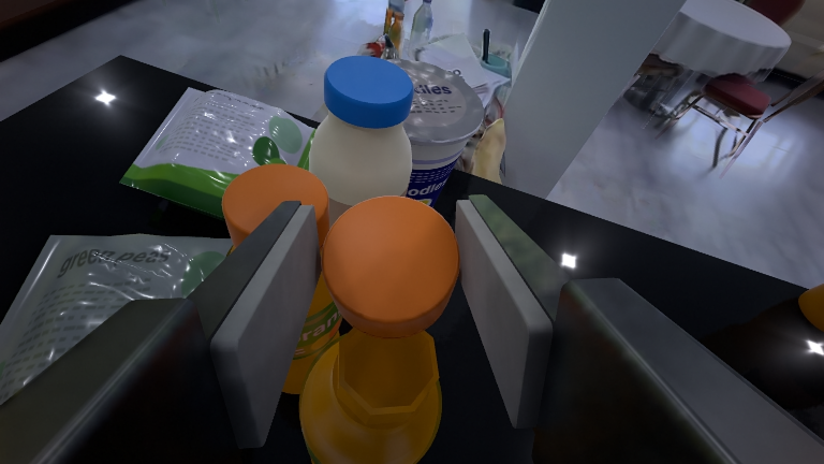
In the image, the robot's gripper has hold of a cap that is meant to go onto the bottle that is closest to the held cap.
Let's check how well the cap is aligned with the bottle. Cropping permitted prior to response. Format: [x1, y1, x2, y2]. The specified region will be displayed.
[210, 134, 540, 464]
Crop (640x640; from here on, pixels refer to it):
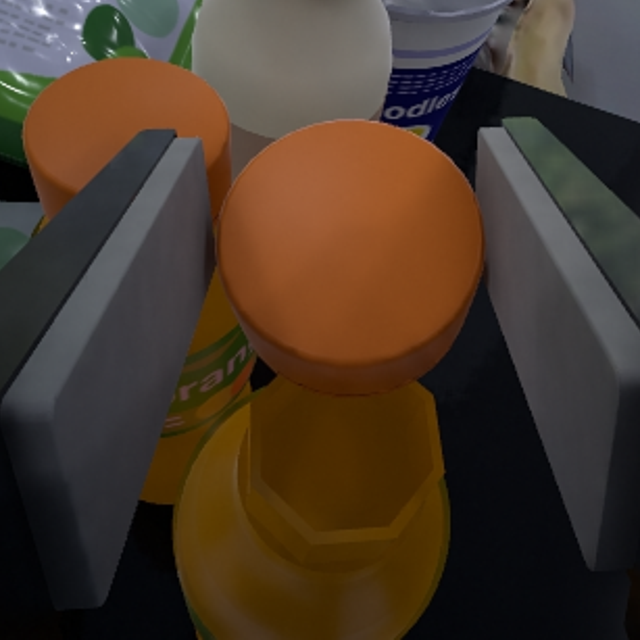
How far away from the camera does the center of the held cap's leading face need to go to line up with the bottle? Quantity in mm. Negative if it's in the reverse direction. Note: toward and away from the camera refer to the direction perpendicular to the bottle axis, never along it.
-18.1
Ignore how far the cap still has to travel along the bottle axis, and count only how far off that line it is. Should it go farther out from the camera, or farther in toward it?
Farther in toward the camera, 18.1 mm.
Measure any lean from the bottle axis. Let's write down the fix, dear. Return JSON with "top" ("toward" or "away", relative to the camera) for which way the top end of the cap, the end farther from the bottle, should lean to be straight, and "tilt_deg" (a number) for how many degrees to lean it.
{"top": "away", "tilt_deg": 13}
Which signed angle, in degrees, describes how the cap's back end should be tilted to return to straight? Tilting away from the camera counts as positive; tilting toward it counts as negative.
+13°
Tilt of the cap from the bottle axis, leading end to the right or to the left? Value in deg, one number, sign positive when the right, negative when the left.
+5
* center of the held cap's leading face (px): (353, 280)
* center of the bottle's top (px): (347, 437)
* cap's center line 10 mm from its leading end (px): (352, 254)
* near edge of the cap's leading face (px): (314, 394)
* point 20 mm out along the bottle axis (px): (372, 378)
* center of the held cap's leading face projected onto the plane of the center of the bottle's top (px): (345, 306)
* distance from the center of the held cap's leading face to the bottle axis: 19.2 mm
